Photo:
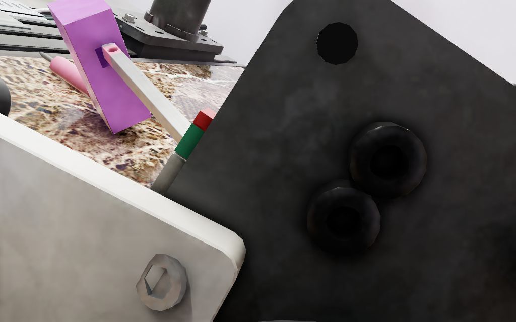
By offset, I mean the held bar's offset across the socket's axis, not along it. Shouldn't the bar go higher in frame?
No

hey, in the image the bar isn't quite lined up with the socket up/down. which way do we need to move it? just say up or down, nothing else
down

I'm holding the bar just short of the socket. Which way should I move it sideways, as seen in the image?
Right.
